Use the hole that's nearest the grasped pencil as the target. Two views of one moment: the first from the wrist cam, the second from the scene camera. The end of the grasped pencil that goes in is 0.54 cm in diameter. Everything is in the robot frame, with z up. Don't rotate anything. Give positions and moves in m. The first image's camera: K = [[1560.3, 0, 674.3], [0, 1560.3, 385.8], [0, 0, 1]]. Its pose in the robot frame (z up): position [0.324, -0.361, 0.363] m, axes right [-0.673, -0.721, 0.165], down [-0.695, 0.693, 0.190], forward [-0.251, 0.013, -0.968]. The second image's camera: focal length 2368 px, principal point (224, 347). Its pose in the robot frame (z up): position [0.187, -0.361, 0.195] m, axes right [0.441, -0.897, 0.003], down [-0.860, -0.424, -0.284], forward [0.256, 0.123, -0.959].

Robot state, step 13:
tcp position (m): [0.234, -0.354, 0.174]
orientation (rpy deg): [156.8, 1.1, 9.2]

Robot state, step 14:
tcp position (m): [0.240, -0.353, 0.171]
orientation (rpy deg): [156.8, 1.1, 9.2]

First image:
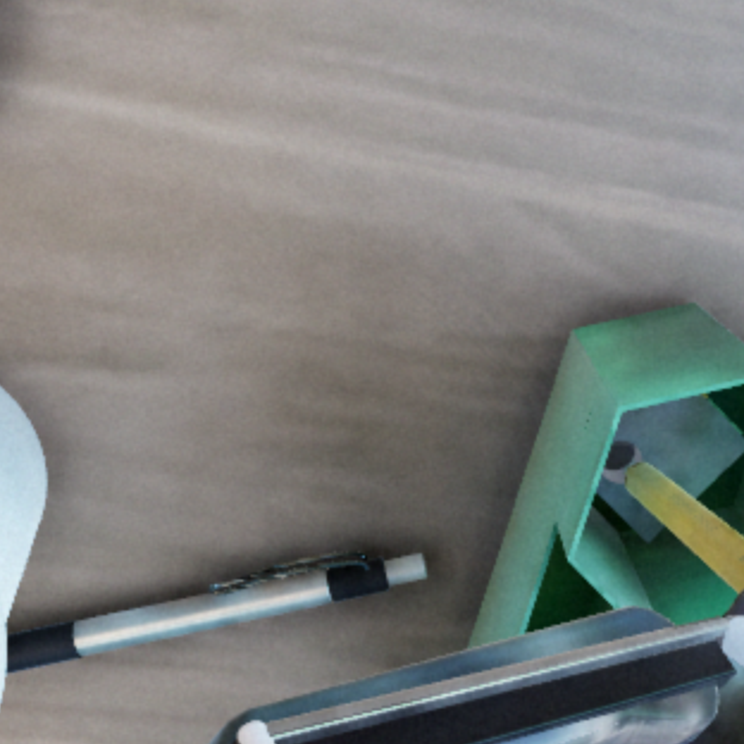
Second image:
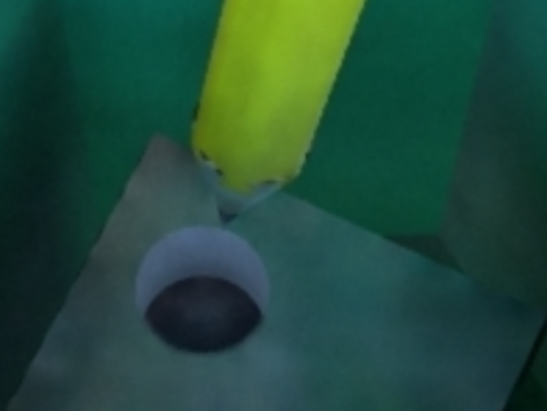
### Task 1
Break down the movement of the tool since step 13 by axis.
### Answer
[0.006, 0.001, -0.003]
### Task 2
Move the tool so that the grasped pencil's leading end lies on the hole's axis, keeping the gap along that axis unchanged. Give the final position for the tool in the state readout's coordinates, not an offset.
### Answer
[0.239, -0.352, 0.171]
